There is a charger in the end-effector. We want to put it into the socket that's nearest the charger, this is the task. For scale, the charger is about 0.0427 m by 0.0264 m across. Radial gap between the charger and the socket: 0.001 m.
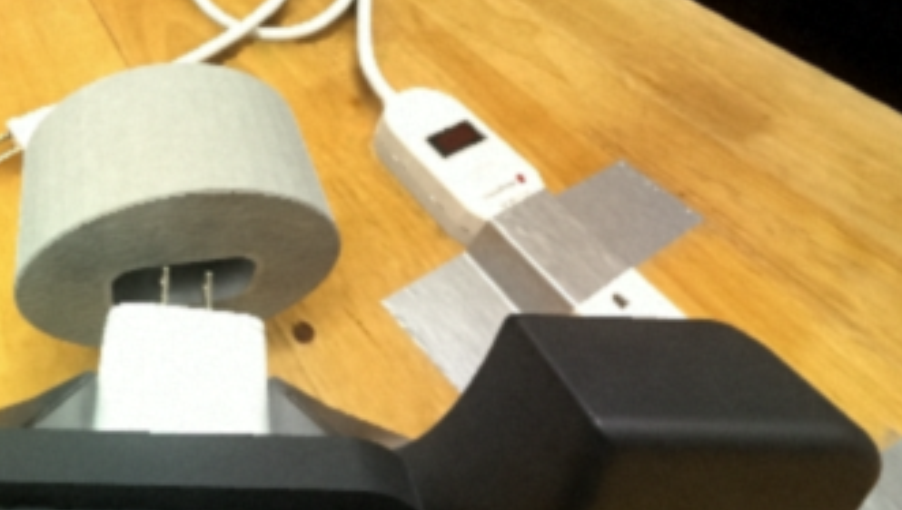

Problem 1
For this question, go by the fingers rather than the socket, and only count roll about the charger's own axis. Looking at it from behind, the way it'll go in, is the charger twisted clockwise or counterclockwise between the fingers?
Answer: clockwise
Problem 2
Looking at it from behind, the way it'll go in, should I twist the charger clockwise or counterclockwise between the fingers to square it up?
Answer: counterclockwise
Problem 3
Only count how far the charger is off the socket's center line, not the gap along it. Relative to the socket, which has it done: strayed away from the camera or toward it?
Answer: toward
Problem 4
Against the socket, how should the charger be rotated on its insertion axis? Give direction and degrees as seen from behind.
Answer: Anticlockwise 7.8°
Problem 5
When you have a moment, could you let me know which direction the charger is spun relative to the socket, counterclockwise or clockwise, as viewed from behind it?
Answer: Clockwise
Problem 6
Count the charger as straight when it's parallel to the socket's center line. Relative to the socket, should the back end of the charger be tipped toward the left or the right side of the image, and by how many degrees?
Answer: Toward the right side, 10.7 degrees
